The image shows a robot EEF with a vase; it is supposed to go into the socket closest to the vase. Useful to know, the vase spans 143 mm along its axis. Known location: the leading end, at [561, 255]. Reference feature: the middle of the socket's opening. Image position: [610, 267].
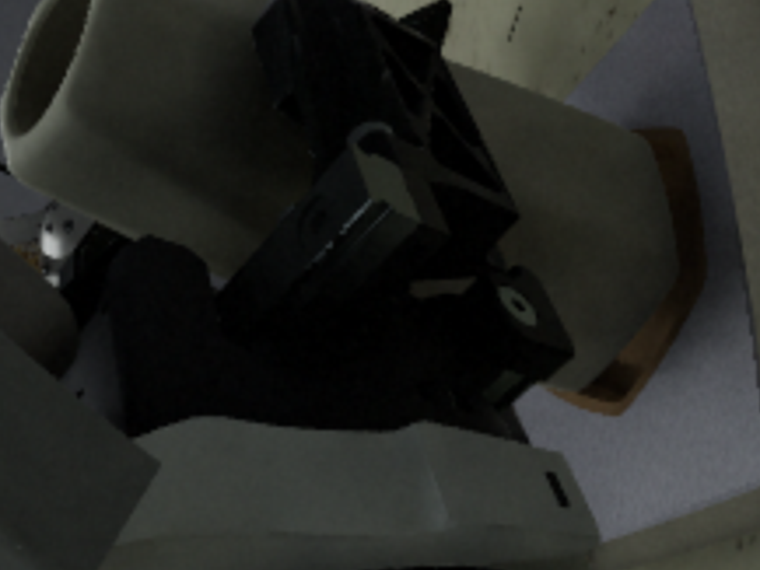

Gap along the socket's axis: 14.9 mm
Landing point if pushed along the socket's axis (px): [609, 265]
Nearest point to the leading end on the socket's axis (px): [562, 256]

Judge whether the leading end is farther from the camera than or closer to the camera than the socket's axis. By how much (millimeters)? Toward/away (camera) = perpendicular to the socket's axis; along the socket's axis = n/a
Farther, 0.8 mm

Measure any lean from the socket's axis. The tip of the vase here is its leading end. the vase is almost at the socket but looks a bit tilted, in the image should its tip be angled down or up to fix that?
its tip should be angled up.

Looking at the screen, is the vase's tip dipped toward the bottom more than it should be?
Yes

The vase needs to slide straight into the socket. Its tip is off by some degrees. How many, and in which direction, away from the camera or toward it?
22 degrees, away from the camera.
